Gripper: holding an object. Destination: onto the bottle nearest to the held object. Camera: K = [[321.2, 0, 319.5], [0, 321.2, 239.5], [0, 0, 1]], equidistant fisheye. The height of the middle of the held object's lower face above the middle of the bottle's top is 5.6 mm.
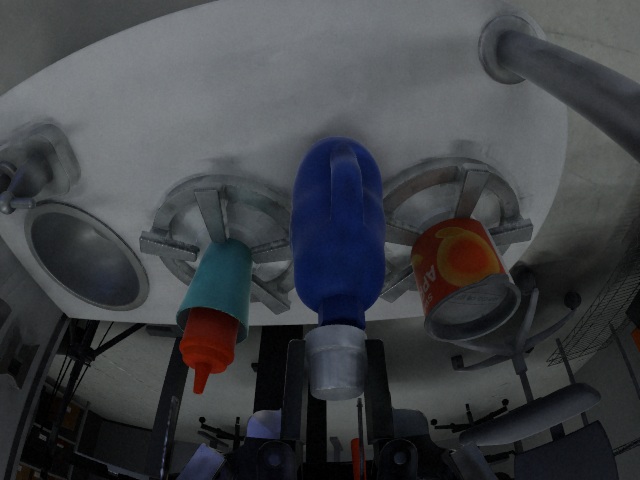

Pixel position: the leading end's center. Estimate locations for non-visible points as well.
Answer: (335, 338)
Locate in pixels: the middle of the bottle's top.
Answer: (342, 329)
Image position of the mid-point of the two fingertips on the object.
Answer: (336, 350)
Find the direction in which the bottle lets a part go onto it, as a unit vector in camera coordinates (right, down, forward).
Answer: [0.01, -0.68, 0.73]
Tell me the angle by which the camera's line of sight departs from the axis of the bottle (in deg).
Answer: 58.9°
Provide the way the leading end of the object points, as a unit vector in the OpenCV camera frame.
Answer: [0.00, -0.73, 0.69]
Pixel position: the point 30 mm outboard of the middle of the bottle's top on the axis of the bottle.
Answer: (344, 398)
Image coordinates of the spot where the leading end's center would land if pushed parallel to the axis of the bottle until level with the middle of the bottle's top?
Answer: (335, 326)
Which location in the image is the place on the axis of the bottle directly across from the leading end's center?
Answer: (342, 341)
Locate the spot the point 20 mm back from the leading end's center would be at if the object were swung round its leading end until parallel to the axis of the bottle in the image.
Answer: (336, 385)
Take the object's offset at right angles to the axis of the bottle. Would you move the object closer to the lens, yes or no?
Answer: No
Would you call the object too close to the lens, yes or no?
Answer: Yes
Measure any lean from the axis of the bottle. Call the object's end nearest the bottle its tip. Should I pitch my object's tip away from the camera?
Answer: Yes.
